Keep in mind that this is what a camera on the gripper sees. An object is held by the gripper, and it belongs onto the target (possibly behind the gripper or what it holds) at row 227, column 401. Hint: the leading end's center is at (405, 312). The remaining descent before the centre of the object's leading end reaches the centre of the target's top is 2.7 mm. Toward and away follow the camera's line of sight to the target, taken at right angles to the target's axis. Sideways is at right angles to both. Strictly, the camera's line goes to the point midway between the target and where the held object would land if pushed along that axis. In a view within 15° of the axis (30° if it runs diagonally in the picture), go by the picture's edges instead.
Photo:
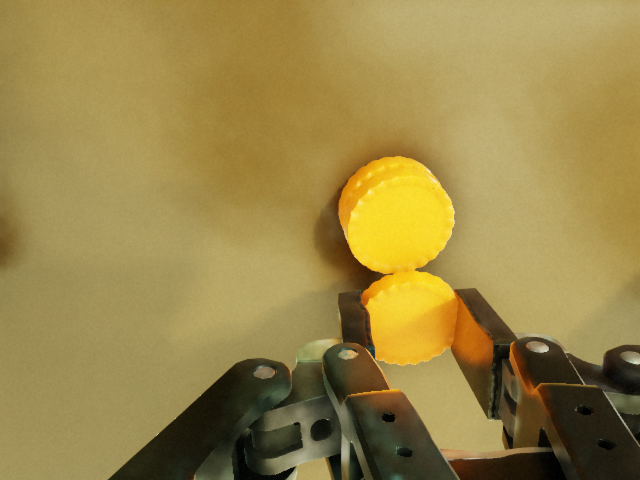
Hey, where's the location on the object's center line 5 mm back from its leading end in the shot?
(408, 323)

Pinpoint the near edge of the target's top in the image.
(378, 183)

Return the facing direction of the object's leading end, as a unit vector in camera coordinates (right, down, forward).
[-0.03, -0.51, 0.86]

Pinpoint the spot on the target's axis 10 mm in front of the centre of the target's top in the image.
(412, 244)

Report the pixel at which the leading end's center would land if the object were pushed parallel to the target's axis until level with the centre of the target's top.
(403, 307)

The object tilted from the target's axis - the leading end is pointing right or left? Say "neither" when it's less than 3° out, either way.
Right

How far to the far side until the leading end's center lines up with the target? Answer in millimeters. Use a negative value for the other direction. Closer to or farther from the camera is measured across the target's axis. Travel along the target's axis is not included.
-26.3

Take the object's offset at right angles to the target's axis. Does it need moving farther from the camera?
No.
